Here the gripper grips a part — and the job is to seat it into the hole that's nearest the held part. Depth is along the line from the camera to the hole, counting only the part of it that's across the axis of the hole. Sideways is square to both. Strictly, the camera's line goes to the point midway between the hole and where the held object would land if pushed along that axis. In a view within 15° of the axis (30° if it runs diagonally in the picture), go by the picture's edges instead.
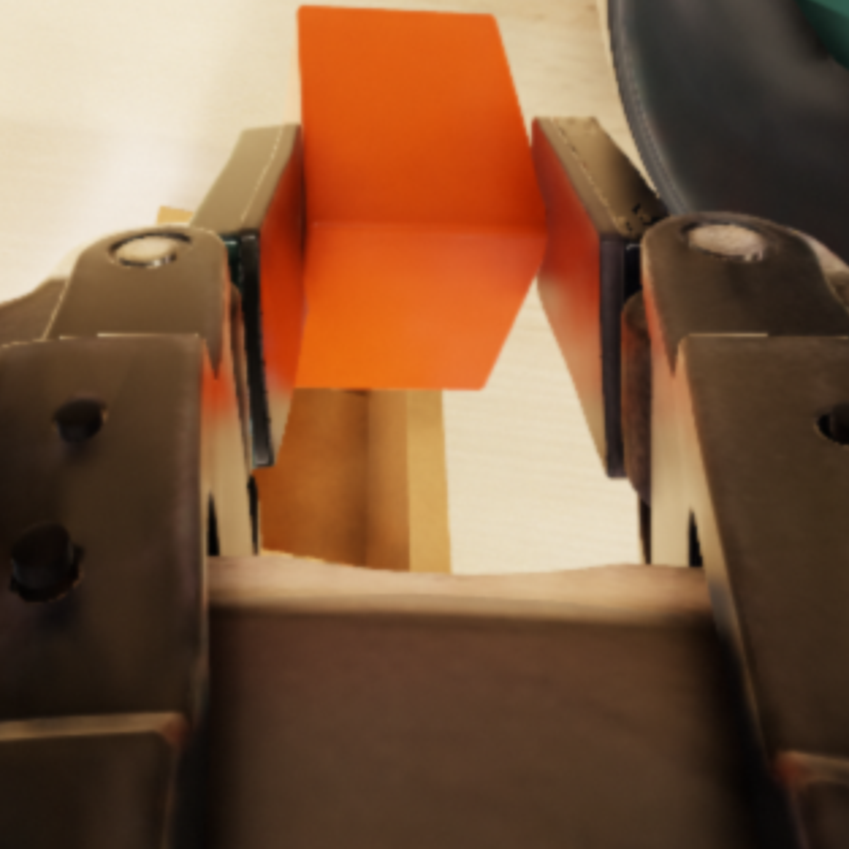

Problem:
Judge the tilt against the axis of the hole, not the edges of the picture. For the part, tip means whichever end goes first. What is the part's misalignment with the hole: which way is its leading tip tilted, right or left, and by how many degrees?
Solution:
Right, 7 degrees
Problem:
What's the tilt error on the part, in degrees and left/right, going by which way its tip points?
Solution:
7° right
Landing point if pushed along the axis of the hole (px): [325, 363]
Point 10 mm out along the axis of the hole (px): [333, 393]
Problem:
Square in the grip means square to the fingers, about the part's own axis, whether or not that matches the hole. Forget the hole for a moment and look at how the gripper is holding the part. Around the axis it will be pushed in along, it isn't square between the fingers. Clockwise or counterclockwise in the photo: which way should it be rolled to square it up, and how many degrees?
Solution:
clockwise, 5 degrees
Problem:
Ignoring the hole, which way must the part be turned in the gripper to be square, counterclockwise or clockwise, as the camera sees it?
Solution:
It must be turned clockwise in the gripper.
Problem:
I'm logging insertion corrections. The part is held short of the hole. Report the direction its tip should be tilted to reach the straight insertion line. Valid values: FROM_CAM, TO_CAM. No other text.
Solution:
TO_CAM
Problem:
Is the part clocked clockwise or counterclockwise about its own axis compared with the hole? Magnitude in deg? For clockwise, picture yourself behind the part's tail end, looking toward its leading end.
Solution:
Counterclockwise, 6 degrees
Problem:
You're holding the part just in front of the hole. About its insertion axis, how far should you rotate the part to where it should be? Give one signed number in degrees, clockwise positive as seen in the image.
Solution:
+6°
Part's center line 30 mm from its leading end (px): [405, 138]
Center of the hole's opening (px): [316, 425]
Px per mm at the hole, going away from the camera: 5.9
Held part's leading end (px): [372, 272]
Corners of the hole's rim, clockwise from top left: [238, 299], [404, 334], [410, 575], [206, 539]
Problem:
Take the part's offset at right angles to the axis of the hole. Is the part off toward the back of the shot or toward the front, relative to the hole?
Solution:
Toward the back
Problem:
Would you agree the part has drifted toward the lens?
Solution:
No
